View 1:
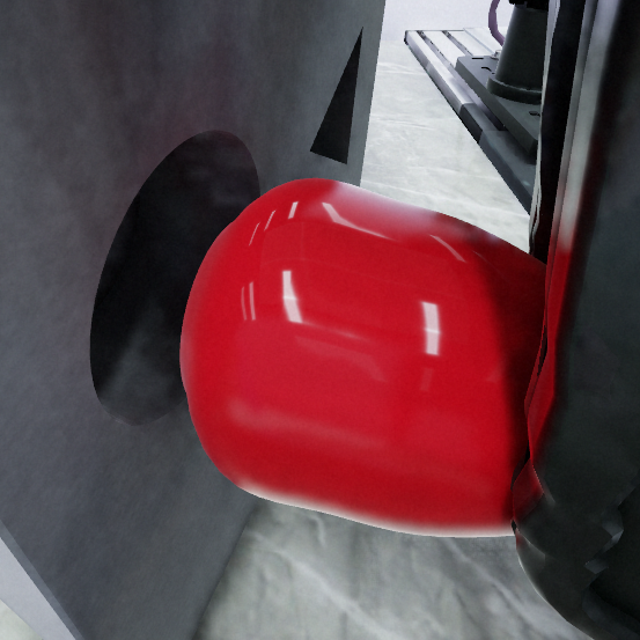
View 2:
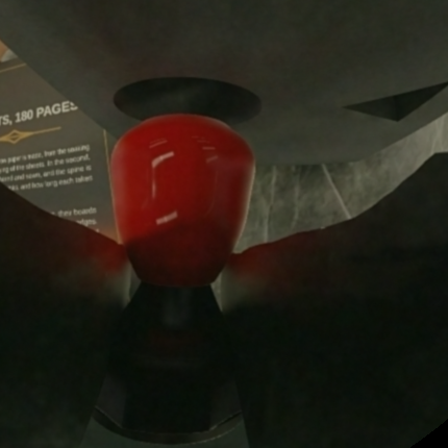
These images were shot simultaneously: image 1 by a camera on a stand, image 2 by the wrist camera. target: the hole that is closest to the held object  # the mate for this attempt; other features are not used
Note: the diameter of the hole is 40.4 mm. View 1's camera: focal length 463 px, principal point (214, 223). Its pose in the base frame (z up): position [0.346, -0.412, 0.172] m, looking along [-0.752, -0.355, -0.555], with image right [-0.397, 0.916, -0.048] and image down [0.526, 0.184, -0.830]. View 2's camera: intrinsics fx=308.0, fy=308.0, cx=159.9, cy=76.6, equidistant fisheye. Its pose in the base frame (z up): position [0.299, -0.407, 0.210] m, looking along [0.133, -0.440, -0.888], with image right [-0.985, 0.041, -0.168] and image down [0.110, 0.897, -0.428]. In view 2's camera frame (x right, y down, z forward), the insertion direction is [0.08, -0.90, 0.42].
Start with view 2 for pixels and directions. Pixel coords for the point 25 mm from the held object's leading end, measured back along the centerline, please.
(180, 218)
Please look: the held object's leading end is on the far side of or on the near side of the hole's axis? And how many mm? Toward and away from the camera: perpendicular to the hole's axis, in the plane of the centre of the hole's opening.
far side, 2.9 mm
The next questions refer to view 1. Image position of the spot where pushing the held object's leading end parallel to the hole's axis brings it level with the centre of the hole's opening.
(194, 297)
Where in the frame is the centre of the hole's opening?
(196, 278)
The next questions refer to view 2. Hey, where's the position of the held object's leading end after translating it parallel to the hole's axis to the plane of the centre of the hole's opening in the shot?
(185, 112)
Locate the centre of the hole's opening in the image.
(187, 108)
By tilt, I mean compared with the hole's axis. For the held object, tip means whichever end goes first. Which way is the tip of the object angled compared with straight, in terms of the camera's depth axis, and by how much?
Away from the camera, 5°
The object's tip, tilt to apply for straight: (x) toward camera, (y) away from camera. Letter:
x
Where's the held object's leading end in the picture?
(184, 127)
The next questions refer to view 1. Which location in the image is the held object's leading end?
(222, 307)
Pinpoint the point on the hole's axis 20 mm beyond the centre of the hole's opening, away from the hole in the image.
(339, 329)
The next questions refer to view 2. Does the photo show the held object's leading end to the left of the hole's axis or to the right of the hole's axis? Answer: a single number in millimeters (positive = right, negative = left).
-0.4
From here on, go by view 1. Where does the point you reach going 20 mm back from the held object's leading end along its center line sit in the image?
(375, 351)
